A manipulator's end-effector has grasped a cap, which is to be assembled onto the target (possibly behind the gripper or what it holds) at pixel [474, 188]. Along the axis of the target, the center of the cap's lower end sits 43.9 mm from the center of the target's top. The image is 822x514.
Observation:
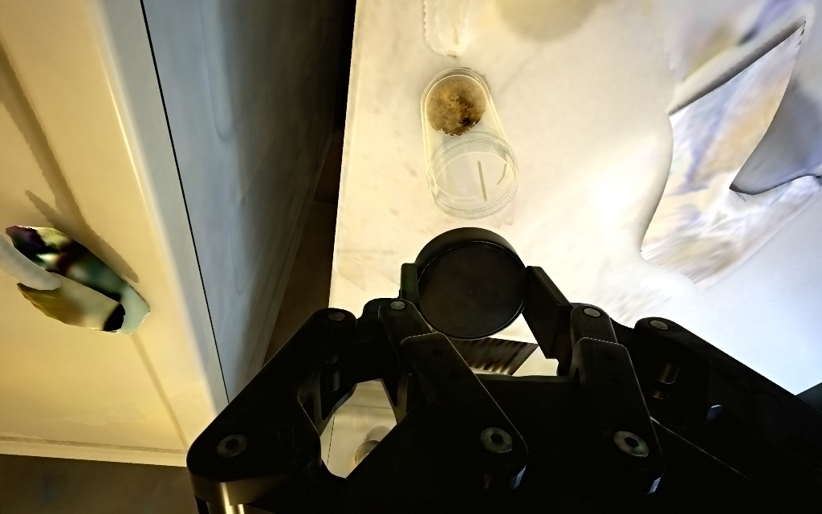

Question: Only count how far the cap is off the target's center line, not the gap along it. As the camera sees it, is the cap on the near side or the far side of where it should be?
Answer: the far side
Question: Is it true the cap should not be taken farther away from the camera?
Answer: Yes
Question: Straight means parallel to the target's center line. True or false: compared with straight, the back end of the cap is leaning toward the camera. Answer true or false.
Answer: true
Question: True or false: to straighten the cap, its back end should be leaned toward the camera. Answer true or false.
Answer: false
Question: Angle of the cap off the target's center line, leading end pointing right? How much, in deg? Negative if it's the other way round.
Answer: -5
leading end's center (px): x=466, y=277
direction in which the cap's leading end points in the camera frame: [-0.01, -0.43, 0.90]
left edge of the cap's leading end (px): x=412, y=288
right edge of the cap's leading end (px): x=521, y=266
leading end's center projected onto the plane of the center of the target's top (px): x=457, y=217
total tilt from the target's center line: 19 deg
